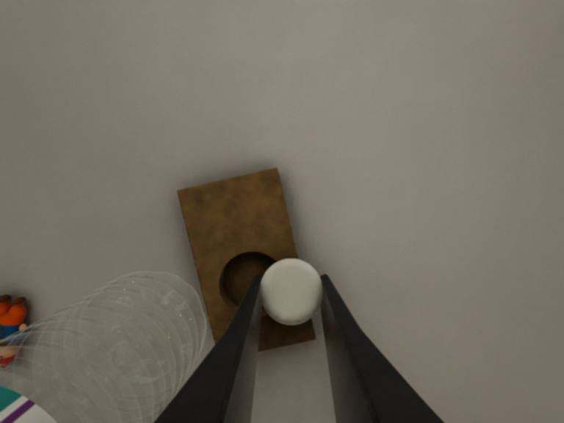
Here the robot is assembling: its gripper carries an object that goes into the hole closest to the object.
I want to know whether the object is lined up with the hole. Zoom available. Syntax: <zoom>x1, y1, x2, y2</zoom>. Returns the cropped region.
<zoom>150, 140, 390, 380</zoom>
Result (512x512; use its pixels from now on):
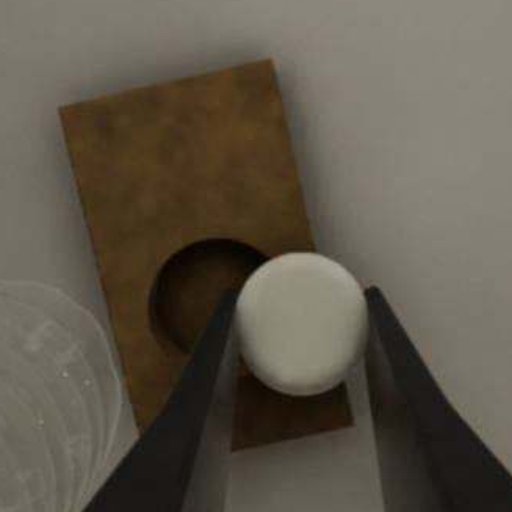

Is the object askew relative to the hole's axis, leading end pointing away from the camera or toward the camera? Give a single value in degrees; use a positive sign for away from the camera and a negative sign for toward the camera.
26.6

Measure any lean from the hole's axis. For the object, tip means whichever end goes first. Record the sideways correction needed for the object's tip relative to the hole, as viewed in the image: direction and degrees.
Left, 4.1°

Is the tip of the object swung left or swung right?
It's swung right.

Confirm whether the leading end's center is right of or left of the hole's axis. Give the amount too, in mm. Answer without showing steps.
Right, 19 mm

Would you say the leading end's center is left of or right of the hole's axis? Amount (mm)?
Right, 19 mm
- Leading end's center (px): (301, 324)
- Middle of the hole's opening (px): (219, 309)
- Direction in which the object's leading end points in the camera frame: [0.01, 0.40, 0.92]
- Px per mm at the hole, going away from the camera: 4.1
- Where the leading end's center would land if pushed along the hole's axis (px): (300, 311)
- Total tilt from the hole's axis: 26.9°
